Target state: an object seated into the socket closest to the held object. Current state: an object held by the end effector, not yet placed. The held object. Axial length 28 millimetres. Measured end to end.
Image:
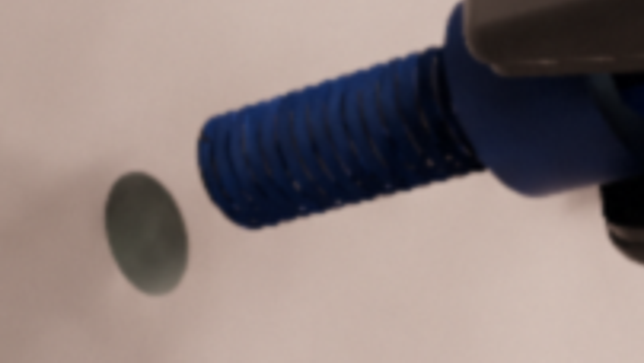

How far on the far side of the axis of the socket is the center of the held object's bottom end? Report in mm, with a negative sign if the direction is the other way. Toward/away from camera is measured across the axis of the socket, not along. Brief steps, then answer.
Leading end at (232, 173), socket at (148, 233)
Gap along the axis ≈ 8.8 mm
Pushed straight in, it lands at (133, 199)
Its miss has a component of 5.0 px closer to the camera
Scale that way ≈ 8.6 px/mm
Offset = 5.0 / 8.6 = 0.6 mm
So: -0.6
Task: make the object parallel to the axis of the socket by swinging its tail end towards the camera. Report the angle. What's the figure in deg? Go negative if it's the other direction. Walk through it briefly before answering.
If it were straight, the object would be seen about 55° from end-on
It's seen about 56° from end-on
Its tail end leans 56 - 55 = 1° farther from the camera, so its leading end points closer to the camera
So: 1
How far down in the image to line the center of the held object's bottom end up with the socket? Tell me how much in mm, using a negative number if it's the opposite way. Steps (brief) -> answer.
Leading end at (232, 173), socket at (148, 233)
Gap along the axis ≈ 8.8 mm
Pushed straight in, it lands at (133, 199)
Its miss has a component of 36.7 px up in the image
Scale that way ≈ 13.89 px/mm
Offset = 36.7 / 13.89 = 2.6 mm
So: 2.6
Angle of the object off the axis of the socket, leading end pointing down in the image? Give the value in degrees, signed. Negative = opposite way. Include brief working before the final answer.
Leading end at (232, 173)
20 mm back along its center line: (499, 99)
If it were straight, that would be at (498, 104)
The difference has a component of 5.1 px up in the image
At about 16.58 px/mm, that's 5.1 / 16.58 = 0.3 mm
Its tail end leans asin(0.3 / 20) = 1° that way, so its leading end points down in the image
So: 1
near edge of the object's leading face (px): (197, 181)
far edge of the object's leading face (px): (265, 165)
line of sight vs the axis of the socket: 52°
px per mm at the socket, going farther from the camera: 8.6
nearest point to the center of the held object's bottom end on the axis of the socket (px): (247, 209)
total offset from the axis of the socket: 2.7 mm
